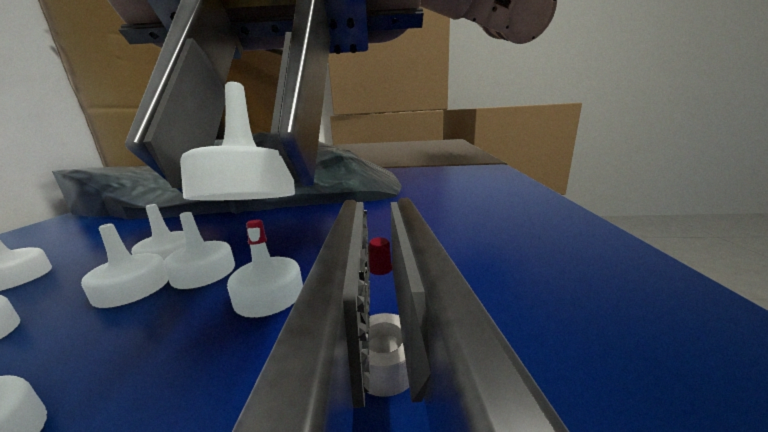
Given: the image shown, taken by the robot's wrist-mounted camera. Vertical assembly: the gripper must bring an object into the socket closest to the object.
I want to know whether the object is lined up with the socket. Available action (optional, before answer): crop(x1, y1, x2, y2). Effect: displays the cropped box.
crop(290, 220, 470, 400)
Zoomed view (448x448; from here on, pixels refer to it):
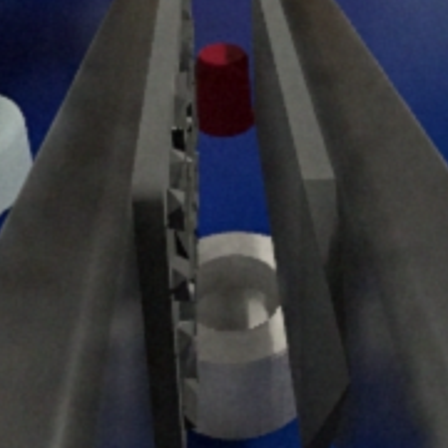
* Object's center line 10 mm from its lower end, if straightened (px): [220, 52]
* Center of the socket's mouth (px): [232, 290]
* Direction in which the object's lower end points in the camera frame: [0.03, 0.93, 0.37]

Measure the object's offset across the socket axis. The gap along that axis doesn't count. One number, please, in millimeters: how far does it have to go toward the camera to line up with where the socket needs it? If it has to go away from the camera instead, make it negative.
+6 mm
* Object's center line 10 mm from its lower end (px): [221, 53]
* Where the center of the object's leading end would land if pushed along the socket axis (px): [233, 257]
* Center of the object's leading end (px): [224, 120]
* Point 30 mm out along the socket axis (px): [220, 96]
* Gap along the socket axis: 23 mm
